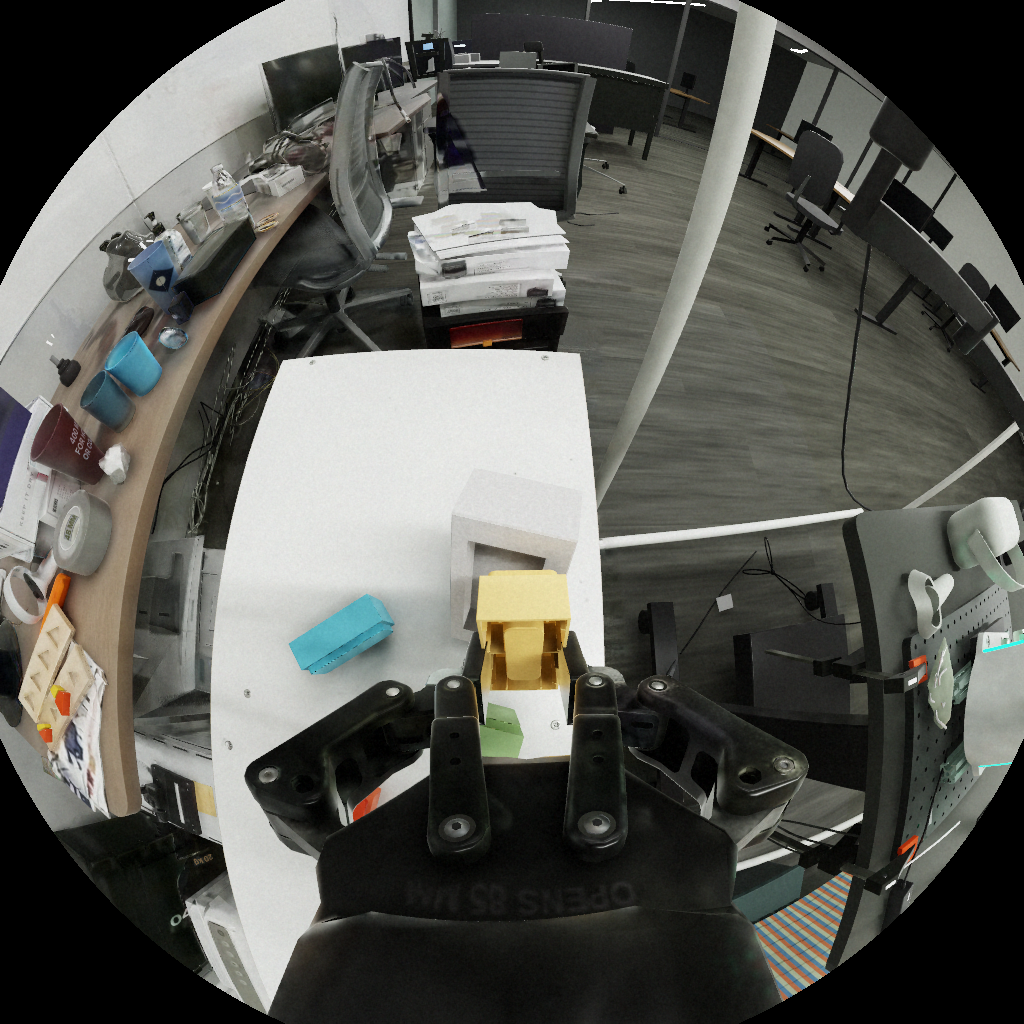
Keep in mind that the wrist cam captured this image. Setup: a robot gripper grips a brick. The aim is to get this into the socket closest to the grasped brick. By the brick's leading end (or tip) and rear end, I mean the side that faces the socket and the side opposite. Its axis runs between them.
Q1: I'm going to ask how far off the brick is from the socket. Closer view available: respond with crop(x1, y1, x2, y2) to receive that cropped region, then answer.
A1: crop(430, 450, 690, 710)
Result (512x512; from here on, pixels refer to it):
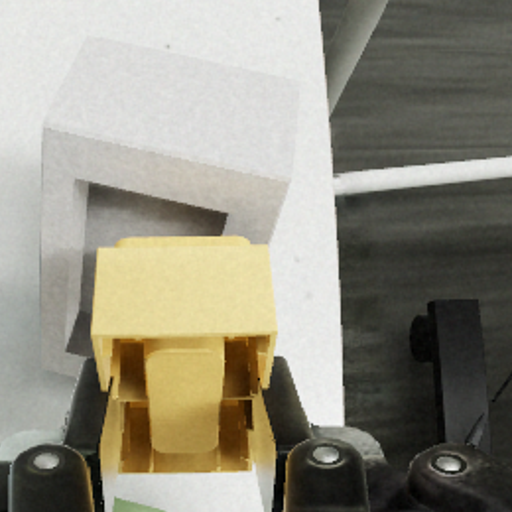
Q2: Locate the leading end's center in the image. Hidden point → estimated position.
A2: (183, 320)
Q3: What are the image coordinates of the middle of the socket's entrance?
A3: (136, 293)
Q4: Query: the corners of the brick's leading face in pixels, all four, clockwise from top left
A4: (112, 236), (251, 233), (236, 382), (130, 383)
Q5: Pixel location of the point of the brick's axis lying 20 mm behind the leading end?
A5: (184, 400)
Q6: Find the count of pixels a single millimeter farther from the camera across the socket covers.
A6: 2.6
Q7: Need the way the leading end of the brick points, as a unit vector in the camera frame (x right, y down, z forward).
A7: [0.00, -0.66, 0.75]
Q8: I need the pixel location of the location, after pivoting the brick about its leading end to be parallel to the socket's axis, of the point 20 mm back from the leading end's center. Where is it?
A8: (165, 396)
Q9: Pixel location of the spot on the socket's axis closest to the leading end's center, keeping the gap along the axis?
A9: (130, 314)
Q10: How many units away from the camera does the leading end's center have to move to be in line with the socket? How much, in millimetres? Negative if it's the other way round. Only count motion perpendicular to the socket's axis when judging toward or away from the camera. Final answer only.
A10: +2.9
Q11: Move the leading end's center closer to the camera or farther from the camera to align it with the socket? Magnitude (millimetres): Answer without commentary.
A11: farther, 2.9 mm
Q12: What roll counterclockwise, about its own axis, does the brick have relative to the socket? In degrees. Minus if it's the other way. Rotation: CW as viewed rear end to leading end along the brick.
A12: +8
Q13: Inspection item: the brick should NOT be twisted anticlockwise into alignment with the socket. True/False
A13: True
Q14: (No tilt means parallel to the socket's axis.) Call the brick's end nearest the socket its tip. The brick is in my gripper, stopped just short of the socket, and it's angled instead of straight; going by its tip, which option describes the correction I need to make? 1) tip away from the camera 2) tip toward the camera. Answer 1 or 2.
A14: 1
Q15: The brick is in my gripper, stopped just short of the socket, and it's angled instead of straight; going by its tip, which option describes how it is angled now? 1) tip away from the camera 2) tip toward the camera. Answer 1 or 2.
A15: 2
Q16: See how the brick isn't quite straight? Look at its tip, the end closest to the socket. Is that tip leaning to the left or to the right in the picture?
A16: Left
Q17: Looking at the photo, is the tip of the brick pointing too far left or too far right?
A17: It's pointing too far left.
